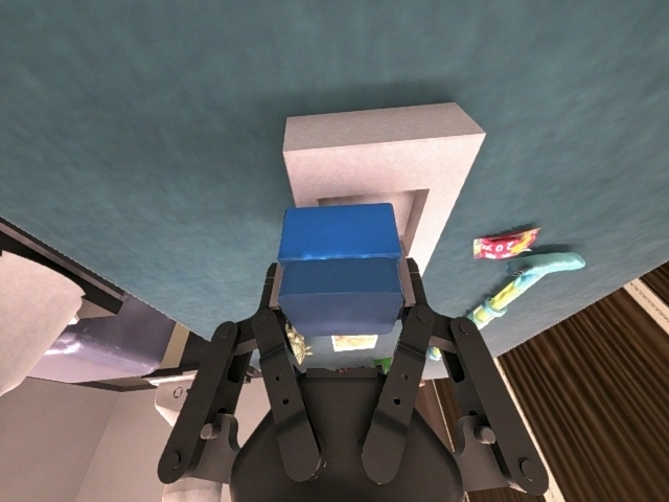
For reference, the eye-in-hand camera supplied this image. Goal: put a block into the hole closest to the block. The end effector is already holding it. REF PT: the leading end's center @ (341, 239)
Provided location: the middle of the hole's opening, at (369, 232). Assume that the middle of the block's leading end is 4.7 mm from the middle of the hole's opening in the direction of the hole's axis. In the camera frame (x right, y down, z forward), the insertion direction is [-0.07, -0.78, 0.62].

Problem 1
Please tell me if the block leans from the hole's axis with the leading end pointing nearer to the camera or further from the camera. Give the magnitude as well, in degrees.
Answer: 0 degrees
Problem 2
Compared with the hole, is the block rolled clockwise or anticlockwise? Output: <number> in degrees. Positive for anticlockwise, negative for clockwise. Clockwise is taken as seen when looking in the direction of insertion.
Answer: 1
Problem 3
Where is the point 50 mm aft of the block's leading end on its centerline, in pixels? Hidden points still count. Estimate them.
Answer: (341, 307)
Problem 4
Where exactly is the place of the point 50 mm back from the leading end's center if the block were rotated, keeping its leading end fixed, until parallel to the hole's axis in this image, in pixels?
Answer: (349, 306)
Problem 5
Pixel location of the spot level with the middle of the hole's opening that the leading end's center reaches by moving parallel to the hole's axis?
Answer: (340, 234)
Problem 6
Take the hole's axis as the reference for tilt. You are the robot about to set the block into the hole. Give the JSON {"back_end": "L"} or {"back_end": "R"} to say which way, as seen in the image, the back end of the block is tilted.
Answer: {"back_end": "L"}
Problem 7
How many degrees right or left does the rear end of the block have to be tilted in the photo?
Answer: 5° right.
